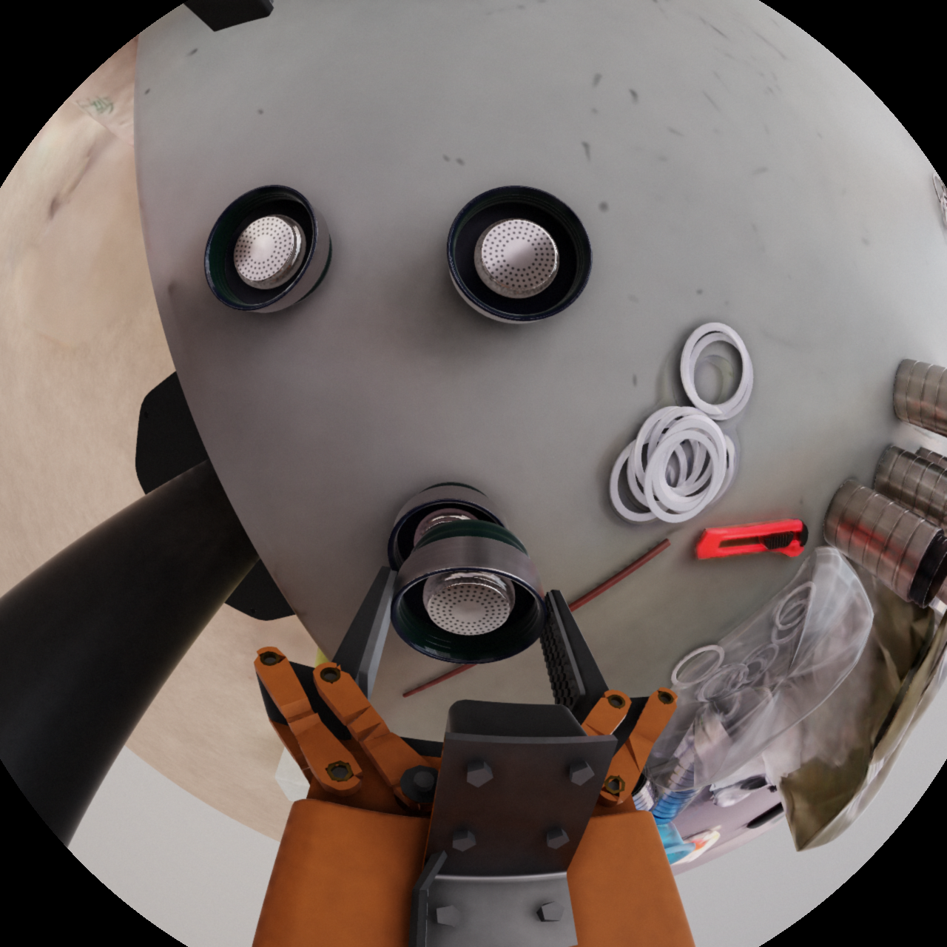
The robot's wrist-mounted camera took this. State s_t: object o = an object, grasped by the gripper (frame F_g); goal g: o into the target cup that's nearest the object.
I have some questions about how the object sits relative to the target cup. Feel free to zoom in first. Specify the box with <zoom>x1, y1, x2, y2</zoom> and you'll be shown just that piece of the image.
<zoom>320, 420, 620, 720</zoom>
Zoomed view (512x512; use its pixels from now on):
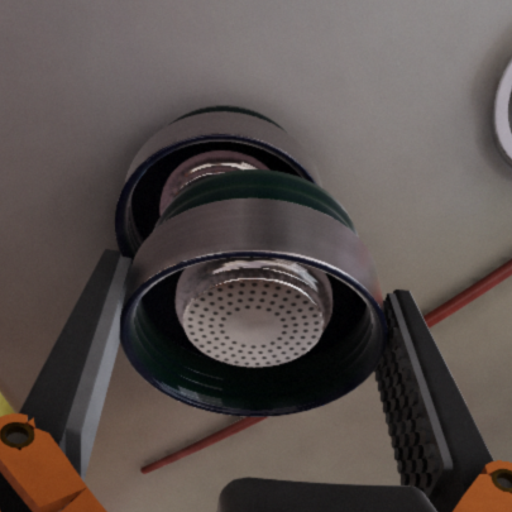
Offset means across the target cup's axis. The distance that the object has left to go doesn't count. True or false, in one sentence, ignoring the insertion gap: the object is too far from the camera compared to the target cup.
False, it is not too far from the camera.
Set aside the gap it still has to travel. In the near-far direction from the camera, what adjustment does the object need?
Move it farther from the camera.
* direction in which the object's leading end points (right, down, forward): [0.01, -0.49, 0.87]
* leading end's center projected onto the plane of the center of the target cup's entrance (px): [254, 225]
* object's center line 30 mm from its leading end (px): [253, 327]
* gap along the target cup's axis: 13.7 mm
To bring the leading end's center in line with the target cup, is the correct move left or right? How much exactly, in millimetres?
left, 10.3 mm
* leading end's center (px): [255, 249]
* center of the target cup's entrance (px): [221, 233]
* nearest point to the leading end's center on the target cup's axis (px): [220, 257]
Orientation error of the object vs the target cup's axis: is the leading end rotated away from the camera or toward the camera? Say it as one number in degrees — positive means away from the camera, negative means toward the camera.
-11
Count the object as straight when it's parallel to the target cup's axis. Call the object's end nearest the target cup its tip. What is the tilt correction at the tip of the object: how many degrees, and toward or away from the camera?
11° away from the camera
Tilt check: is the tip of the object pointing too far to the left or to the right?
right
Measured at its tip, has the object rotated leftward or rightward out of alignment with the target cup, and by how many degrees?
Rightward, 2°
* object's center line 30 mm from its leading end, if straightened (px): [258, 312]
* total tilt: 11 degrees
